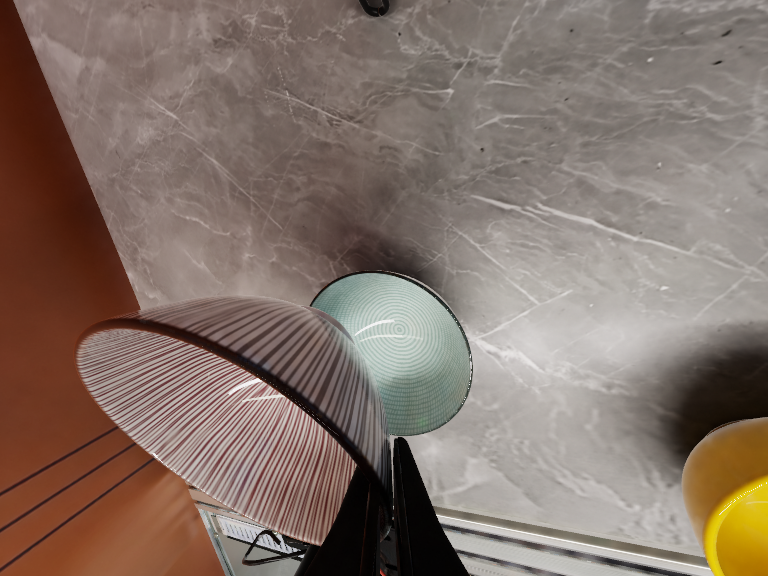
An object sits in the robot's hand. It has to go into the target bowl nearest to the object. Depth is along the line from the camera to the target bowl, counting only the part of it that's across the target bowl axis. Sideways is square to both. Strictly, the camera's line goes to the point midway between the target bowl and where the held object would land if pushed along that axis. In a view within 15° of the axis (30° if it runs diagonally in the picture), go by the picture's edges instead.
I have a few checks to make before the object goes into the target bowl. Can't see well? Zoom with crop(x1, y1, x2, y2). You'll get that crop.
crop(80, 106, 550, 576)
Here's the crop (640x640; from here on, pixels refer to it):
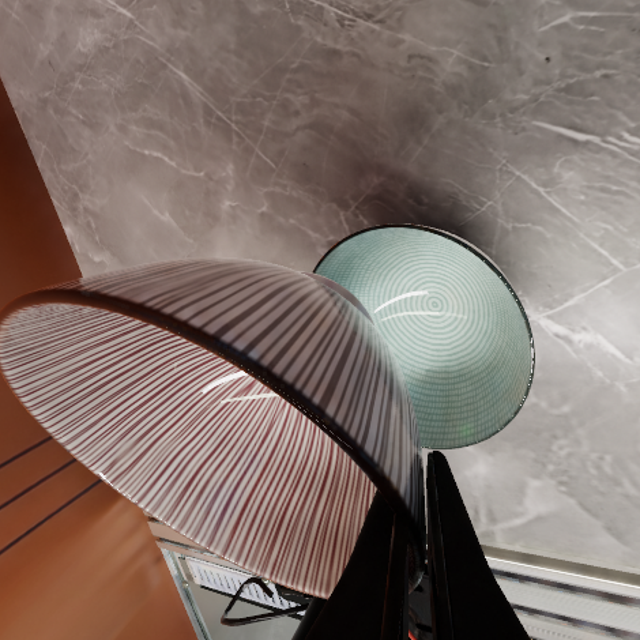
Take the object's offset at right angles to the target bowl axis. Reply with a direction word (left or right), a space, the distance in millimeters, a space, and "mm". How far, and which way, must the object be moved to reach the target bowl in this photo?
right 32 mm
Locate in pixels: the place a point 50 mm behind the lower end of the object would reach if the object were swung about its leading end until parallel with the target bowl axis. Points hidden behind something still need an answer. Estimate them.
(207, 407)
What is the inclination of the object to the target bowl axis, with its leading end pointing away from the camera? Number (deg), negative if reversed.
-9
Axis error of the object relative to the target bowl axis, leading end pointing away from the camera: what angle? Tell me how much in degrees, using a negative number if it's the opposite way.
-9
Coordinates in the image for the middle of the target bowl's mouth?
(406, 344)
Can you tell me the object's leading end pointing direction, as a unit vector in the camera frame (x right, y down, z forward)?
[0.28, -0.48, 0.83]
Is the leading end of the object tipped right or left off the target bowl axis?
left
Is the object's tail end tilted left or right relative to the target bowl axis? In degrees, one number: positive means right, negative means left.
12
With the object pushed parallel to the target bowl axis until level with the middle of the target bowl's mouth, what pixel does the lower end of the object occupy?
(357, 295)
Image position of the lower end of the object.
(319, 323)
